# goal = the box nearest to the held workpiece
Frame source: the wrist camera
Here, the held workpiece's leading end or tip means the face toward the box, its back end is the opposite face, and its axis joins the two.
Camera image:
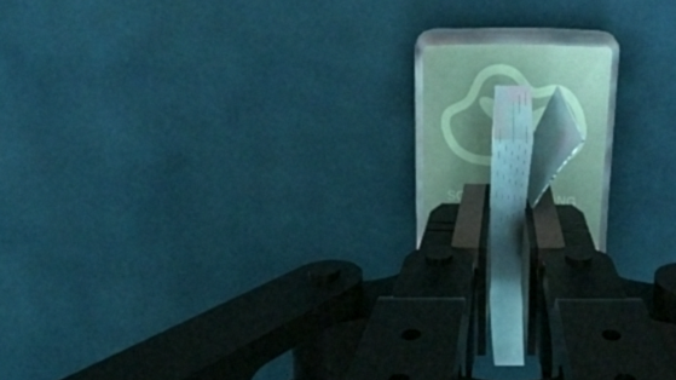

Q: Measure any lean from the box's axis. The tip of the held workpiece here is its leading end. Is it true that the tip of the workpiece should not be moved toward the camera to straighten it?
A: Yes

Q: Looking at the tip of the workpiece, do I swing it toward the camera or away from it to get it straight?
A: Away

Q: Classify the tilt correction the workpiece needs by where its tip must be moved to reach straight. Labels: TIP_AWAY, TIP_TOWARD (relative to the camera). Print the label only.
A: TIP_AWAY

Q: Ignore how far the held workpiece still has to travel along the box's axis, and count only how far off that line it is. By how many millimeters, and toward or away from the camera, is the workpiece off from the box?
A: 2.3 mm away from the camera.
